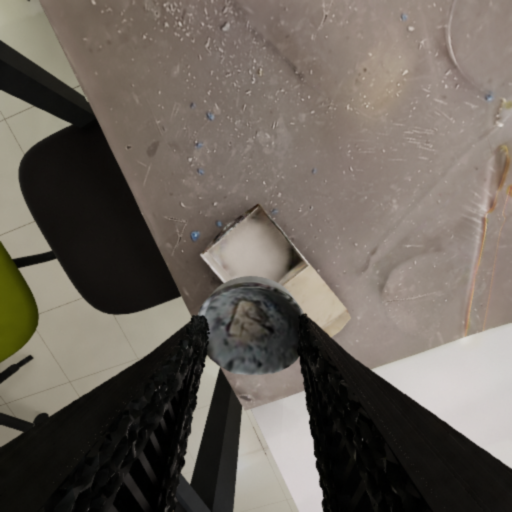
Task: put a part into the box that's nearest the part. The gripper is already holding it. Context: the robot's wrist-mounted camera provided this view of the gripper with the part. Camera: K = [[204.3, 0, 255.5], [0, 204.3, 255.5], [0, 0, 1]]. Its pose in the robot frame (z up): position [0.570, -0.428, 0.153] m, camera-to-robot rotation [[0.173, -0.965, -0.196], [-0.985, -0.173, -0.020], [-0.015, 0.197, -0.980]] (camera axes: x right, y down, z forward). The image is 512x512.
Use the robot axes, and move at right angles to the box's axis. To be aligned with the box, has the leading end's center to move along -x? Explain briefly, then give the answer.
Move right ≈ -0.6 mm, along [0.10, -1.00, 0.00]
Move to the far side ≈ -23.2 mm, along [-1.00, -0.10, 0.00]
x: -0.6 × 0.1 + -23.2 × -1.0 = 23.1 mm
Answer: No
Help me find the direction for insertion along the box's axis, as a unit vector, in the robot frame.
[0.00, 0.00, -1.00]
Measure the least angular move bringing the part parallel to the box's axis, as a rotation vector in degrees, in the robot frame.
[-1, 4, 0]
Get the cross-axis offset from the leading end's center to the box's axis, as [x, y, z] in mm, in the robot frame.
[23.0, 2.9, 0.0]
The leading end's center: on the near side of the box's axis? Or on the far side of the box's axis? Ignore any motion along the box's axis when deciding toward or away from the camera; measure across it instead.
Far side
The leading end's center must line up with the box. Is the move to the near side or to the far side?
Near side
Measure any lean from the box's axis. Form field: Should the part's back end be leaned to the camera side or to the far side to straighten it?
The back end should be leaned 4° to the camera side.
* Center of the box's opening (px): (255, 260)
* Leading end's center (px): (251, 318)
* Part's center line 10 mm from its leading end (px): (251, 329)
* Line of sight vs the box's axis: 13°
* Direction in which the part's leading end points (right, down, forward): [0.01, -0.27, 0.96]
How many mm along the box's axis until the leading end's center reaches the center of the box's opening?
Unclear when looking along the axis: probably 24 to 39 mm. A side view would help.
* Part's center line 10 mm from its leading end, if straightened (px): (251, 328)
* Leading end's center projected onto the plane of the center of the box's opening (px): (253, 293)
